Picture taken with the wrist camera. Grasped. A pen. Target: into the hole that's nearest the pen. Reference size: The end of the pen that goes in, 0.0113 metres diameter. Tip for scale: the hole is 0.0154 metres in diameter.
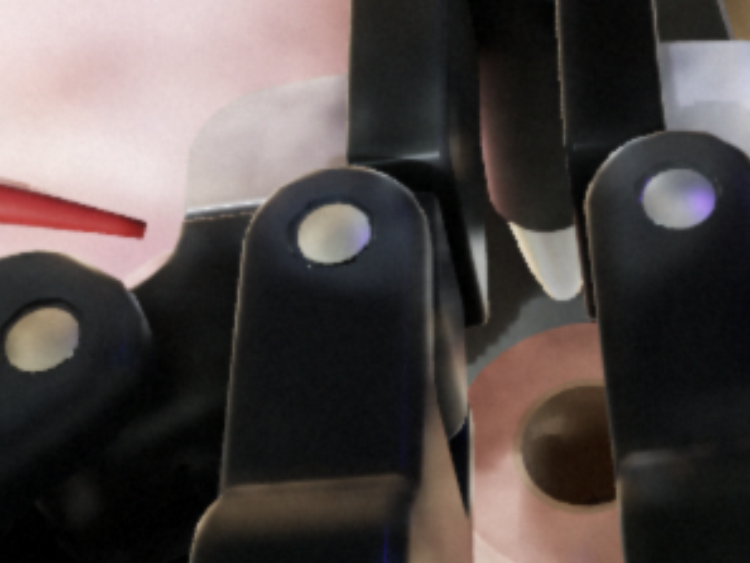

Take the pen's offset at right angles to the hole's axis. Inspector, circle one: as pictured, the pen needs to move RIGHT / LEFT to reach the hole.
Left
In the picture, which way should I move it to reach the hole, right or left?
left
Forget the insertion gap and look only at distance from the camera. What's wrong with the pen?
Too far from the camera.
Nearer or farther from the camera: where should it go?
nearer
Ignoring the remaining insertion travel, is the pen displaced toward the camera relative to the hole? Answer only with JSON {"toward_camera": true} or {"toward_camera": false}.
{"toward_camera": false}
